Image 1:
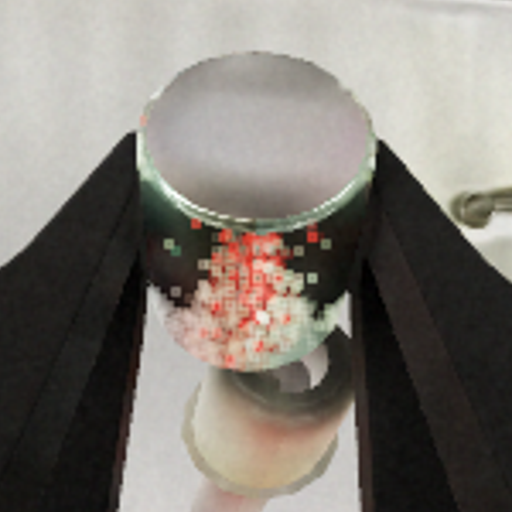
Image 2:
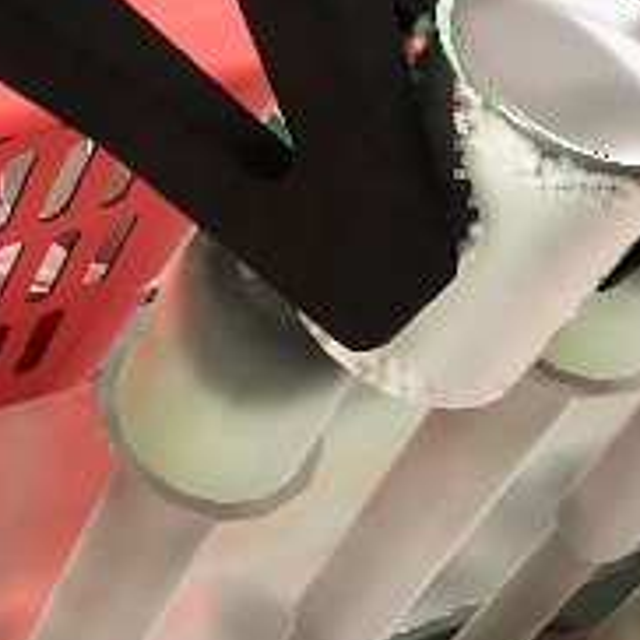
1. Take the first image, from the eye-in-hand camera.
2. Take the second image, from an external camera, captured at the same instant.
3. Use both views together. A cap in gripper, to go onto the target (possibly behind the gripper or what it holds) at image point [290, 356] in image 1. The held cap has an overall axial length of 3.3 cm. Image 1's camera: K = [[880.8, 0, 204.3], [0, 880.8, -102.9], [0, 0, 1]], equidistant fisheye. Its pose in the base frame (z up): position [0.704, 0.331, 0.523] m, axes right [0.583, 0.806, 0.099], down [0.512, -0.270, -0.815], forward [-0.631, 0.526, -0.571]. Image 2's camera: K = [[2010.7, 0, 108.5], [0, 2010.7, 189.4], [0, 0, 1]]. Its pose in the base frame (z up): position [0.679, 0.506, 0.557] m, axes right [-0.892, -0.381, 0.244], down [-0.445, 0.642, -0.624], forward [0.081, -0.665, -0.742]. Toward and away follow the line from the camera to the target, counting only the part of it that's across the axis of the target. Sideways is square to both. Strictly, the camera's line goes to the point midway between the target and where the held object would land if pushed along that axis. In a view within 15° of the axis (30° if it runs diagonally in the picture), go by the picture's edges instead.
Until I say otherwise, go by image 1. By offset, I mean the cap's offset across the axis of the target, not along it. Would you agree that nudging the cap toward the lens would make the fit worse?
No
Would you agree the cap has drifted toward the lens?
No
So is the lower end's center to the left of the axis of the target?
yes
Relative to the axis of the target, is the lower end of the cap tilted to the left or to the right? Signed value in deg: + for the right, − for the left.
6
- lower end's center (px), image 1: (248, 285)
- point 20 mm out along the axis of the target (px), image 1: (321, 282)
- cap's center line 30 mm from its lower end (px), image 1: (256, 143)
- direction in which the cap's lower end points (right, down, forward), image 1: [0.01, 0.83, 0.56]
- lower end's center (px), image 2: (408, 293)
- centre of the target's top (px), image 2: (293, 266)
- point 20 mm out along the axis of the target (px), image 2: (365, 128)
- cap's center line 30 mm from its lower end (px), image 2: (569, 71)
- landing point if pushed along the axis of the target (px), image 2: (393, 318)
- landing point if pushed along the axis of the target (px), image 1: (244, 299)
